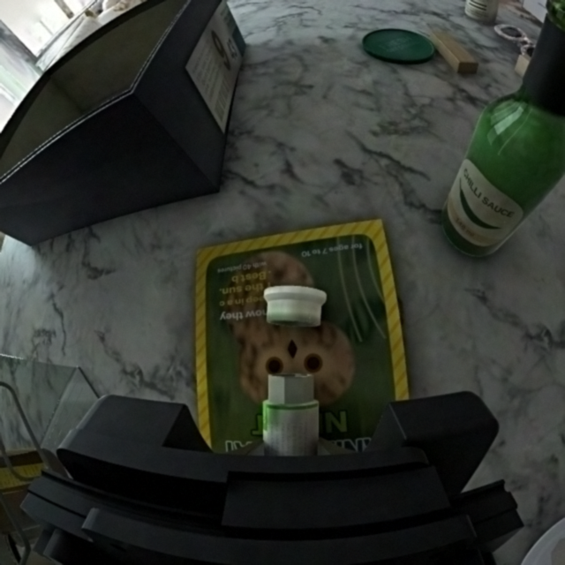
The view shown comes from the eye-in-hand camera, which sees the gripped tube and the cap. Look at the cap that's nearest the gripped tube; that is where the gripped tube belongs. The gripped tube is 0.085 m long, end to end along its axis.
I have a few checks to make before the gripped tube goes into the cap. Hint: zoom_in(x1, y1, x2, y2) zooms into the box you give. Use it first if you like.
zoom_in(200, 310, 400, 510)
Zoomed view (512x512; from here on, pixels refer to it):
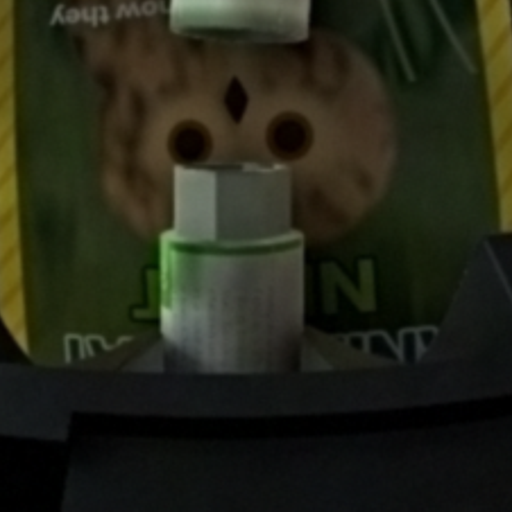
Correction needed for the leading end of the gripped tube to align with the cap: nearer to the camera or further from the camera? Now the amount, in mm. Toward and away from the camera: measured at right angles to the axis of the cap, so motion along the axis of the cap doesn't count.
Can't tell exactly from this view: probably between 0 mm and 20 mm further. I'd look again from closer, or from another side.
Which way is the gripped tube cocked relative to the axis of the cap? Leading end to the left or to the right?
left
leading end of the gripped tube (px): (231, 166)
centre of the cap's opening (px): (238, 35)
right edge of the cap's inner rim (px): (299, 39)
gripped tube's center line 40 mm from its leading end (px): (231, 354)
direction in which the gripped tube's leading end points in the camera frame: [0.00, -0.97, 0.24]
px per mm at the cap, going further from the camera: 0.5
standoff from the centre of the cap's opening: 27 mm
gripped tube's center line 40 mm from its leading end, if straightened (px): (216, 354)
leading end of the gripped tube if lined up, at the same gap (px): (229, 165)
